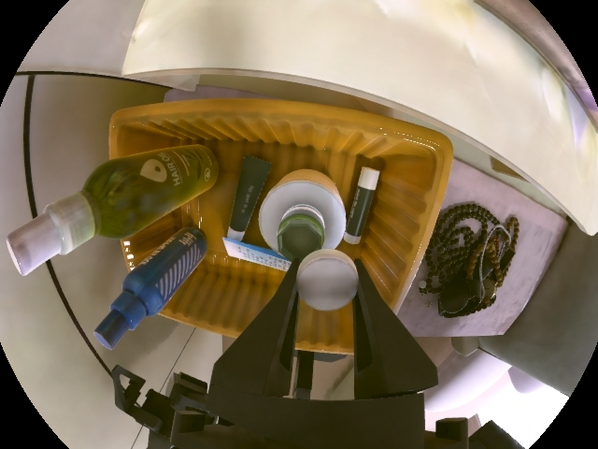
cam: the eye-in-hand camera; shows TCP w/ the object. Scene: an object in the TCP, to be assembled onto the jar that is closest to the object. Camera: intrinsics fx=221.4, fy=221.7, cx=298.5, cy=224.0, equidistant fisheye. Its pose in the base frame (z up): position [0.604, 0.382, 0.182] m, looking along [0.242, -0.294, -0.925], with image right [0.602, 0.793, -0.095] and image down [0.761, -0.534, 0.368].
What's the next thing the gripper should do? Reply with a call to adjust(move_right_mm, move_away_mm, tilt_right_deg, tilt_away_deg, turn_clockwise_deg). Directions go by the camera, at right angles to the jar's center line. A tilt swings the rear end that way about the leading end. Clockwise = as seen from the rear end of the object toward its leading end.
adjust(-16.5, -10.9, 1, 11, 0)

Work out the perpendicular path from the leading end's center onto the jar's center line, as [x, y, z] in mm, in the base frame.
[-18.9, -5.8, 0.0]

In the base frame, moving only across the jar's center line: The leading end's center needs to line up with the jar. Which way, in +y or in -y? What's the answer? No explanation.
-y

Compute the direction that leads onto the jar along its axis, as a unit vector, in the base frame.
[0.00, 0.00, -1.00]

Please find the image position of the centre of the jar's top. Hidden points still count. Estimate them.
(299, 244)

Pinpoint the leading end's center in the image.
(327, 277)

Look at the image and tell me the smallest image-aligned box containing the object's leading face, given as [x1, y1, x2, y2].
[297, 248, 357, 302]

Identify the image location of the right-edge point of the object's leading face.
(356, 278)

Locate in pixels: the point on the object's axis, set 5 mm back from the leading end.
(327, 281)

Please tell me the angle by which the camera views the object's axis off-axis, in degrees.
24°

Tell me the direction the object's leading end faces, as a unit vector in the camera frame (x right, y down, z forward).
[0.10, -0.19, 0.98]

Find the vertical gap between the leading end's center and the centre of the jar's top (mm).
14.2 mm

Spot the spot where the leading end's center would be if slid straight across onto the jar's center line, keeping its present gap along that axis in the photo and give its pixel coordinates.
(296, 257)

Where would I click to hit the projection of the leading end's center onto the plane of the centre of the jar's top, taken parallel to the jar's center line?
(326, 263)
